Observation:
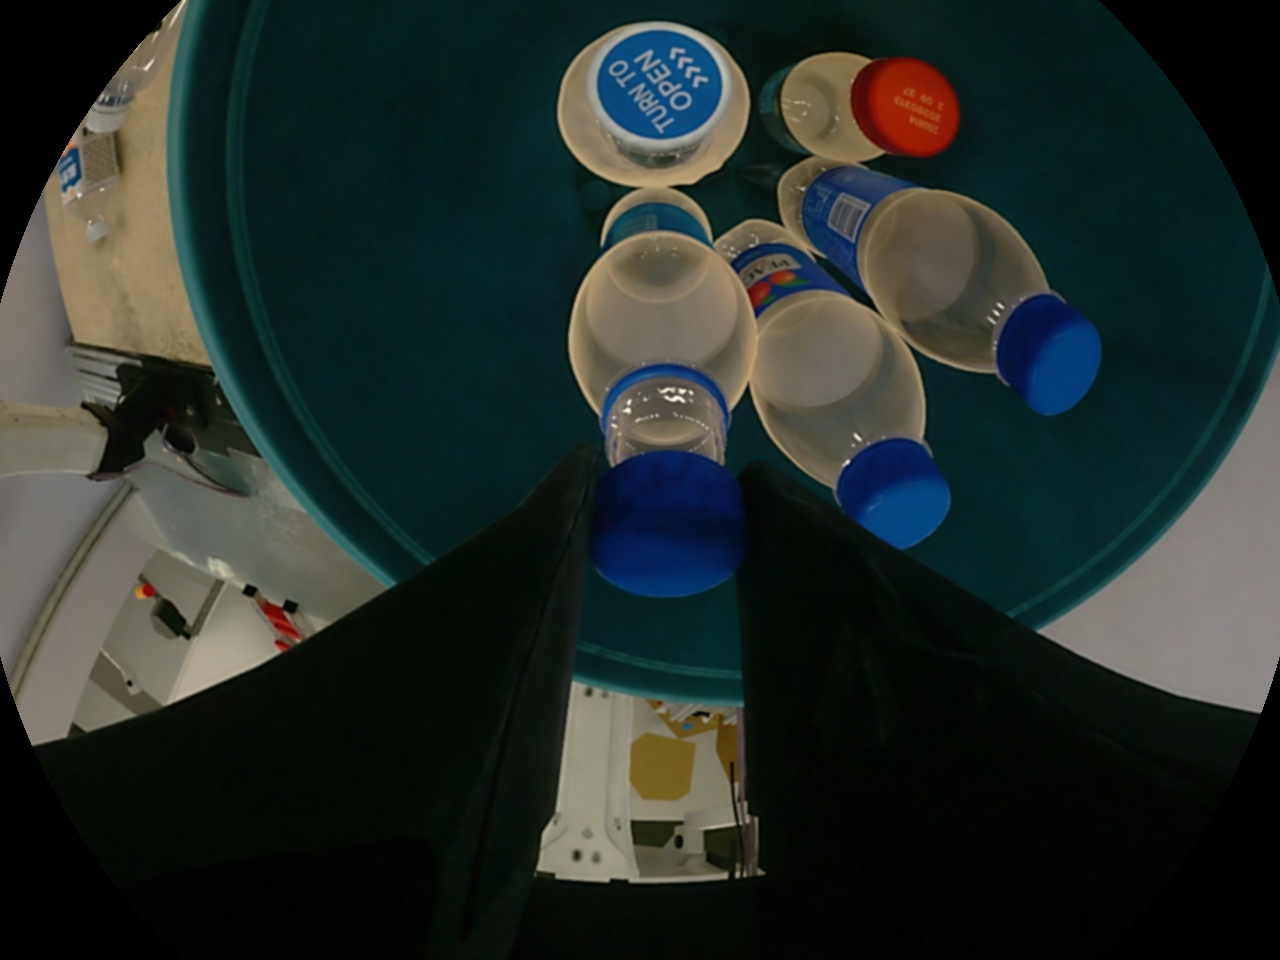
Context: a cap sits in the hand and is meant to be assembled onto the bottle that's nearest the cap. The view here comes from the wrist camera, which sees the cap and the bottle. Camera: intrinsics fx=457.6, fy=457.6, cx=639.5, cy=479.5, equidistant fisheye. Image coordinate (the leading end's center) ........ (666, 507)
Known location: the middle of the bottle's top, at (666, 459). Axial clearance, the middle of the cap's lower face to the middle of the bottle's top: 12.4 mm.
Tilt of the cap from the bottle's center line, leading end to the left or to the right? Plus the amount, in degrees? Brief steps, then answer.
Leading end at (666, 507)
10 mm back along its center line: (668, 546)
If it were straight, that would be at (667, 546)
The difference has a component of 1.0 px to the right
At about 5.37 px/mm, that's 1.0 / 5.37 = 0.2 mm
Its back end leans asin(0.2 / 10) = 1° that way, so its leading end points to the left
=> left, 1°

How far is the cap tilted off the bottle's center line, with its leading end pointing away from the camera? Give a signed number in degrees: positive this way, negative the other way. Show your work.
If it were straight, the cap would be seen about 47° from end-on
It's seen about 48° from end-on
Its back end leans 48 - 47 = 1° further from the camera, so its leading end points nearer to the camera
=> -1

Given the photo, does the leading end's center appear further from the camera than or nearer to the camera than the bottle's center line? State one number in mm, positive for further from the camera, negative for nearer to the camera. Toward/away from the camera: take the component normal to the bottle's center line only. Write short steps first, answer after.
Leading end at (666, 507), bottle at (666, 459)
Gap along the axis ≈ 12.4 mm
Pushed straight on, it lands at (665, 466)
Its miss has a component of 7.2 px further from the camera
Scale that way ≈ 3.45 px/mm
Offset = 7.2 / 3.45 = 2.1 mm
=> 2.1

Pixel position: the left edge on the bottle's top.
(609, 460)

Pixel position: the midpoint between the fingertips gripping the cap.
(678, 443)

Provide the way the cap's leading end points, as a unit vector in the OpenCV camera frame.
[0.00, -0.70, 0.72]
